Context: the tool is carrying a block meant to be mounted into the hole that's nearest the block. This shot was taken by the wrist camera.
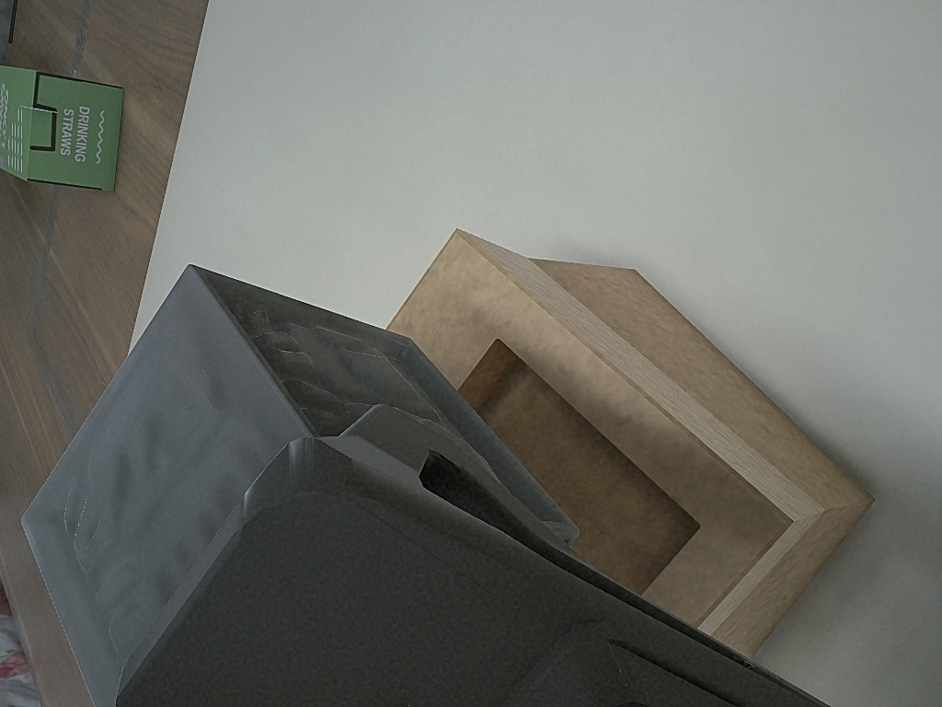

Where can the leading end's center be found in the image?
(403, 532)
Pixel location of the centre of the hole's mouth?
(508, 529)
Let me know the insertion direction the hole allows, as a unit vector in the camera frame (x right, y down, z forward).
[0.50, 0.09, 0.86]
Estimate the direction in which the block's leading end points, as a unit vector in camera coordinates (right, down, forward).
[0.57, 0.20, 0.80]
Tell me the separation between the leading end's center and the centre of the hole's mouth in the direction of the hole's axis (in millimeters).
26.6
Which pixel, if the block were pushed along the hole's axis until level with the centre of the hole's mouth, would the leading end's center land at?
(473, 522)
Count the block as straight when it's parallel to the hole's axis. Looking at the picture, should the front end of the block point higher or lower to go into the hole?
higher
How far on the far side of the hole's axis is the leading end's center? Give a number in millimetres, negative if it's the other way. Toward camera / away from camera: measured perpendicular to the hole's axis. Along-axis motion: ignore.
8.0
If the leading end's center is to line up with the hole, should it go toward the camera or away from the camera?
Toward
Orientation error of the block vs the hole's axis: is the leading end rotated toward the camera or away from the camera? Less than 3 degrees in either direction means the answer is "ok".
Toward
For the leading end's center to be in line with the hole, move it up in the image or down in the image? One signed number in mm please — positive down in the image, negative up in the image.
2.5
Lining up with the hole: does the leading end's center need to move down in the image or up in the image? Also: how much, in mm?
2.5 mm down
